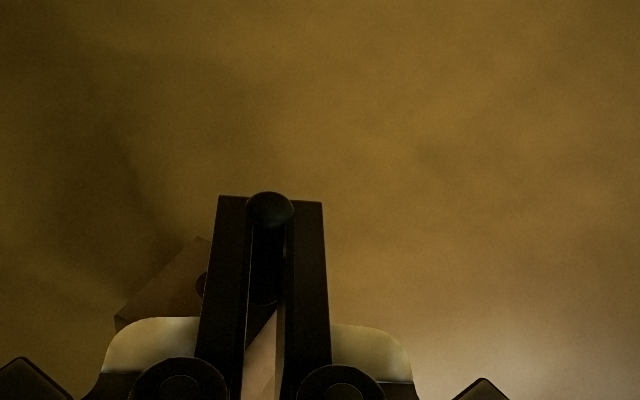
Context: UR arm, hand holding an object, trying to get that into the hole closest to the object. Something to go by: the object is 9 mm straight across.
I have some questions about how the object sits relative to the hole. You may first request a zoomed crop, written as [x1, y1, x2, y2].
[170, 160, 410, 400]
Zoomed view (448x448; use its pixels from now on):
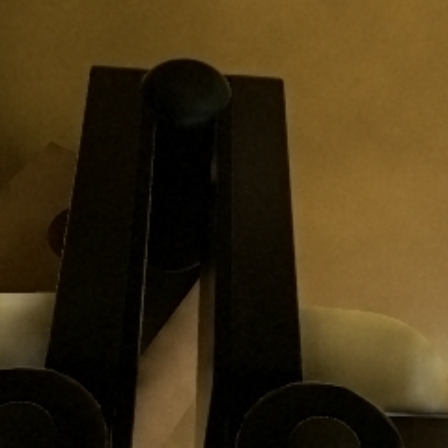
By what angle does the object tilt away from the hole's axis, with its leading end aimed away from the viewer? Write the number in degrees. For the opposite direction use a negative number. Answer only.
3
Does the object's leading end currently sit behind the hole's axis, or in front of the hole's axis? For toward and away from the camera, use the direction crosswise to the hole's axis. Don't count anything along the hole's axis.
In front
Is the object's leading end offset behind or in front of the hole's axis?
In front
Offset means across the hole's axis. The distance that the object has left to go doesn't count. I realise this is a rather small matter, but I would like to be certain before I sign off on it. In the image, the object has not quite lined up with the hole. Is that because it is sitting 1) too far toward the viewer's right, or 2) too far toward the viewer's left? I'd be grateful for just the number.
1
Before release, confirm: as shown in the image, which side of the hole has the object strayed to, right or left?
Right
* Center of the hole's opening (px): (92, 234)
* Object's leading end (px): (170, 246)
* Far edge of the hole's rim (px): (95, 202)
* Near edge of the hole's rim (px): (89, 268)
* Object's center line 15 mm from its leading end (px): (180, 151)
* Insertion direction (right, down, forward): [-0.13, 0.77, 0.62]
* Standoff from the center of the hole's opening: 1 mm
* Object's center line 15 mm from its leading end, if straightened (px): (180, 146)
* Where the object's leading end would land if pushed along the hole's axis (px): (170, 254)
